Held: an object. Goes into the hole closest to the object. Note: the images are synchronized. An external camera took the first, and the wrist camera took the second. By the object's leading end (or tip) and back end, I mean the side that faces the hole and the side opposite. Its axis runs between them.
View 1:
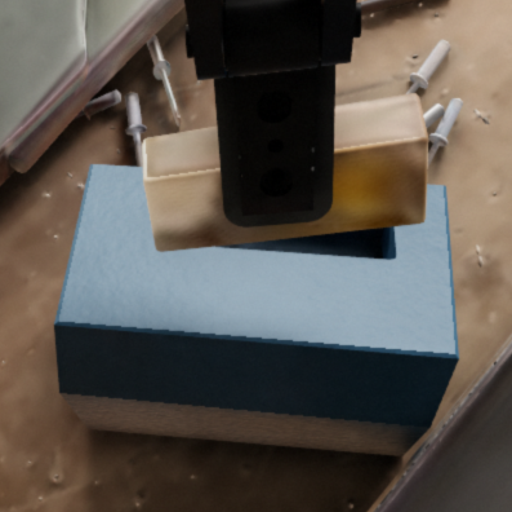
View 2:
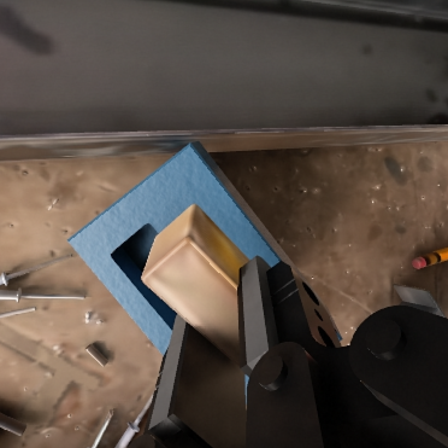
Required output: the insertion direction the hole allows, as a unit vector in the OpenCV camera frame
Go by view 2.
[0.04, -0.13, 0.99]
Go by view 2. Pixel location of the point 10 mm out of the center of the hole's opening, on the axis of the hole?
[173, 311]
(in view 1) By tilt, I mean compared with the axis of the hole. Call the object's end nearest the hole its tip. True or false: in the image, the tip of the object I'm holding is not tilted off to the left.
True
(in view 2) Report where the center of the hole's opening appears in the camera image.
[178, 299]
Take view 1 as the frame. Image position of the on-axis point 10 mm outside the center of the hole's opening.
[278, 193]
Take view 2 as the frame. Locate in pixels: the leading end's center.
[238, 284]
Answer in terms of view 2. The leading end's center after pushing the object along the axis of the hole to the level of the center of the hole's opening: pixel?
[239, 254]
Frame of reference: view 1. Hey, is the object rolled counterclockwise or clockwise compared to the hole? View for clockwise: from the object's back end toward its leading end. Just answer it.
counterclockwise
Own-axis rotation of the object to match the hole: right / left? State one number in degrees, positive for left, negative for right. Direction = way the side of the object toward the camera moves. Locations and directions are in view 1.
2
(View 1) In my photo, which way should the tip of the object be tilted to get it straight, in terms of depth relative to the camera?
Away from the camera
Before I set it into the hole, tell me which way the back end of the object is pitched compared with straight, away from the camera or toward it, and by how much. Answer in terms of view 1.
Away from the camera by 4°
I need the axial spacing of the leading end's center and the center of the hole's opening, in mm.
27.8 mm
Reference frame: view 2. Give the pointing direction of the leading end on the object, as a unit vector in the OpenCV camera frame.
[-0.02, -0.34, 0.94]
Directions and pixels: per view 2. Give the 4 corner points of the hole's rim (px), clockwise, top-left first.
[107, 253], [148, 221], [247, 344], [206, 373]
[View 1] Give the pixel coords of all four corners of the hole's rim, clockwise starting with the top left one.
[159, 190], [394, 205], [396, 259], [151, 242]
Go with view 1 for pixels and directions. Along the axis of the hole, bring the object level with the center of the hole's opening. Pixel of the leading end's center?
[267, 306]
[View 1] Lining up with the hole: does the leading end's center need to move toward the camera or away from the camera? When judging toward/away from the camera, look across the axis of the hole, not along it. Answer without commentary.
away
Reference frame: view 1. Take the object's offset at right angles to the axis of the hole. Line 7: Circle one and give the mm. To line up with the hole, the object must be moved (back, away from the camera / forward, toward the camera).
Back, away from the camera, 30.2 mm
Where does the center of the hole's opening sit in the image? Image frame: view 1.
[273, 223]
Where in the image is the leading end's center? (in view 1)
[283, 217]
